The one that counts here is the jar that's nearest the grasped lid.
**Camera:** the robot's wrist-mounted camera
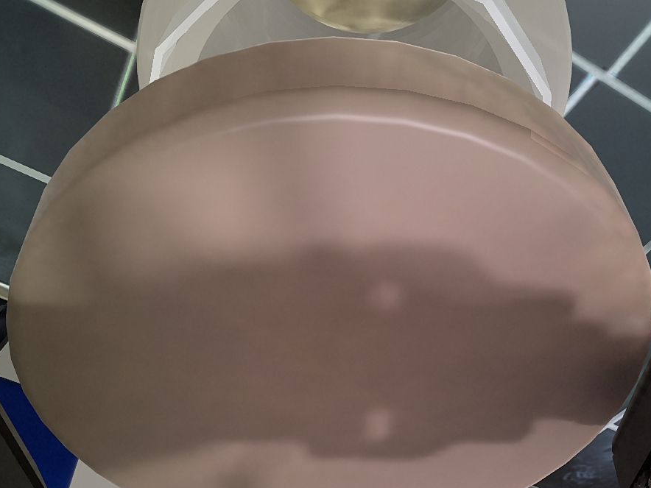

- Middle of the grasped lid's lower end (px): [330, 319]
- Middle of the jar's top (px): [343, 171]
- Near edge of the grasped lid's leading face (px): [358, 32]
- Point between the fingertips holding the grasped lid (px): [327, 299]
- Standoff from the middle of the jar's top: 0.0231 m
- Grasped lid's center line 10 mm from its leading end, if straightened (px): [326, 359]
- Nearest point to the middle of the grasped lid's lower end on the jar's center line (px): [335, 246]
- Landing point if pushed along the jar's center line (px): [337, 243]

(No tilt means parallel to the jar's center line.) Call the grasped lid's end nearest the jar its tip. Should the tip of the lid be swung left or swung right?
It should be swung right.

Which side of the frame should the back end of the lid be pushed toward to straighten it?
Left

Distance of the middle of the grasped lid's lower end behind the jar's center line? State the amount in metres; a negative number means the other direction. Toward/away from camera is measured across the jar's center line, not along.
+0.0174
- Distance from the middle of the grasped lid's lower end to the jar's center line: 0.0174 m
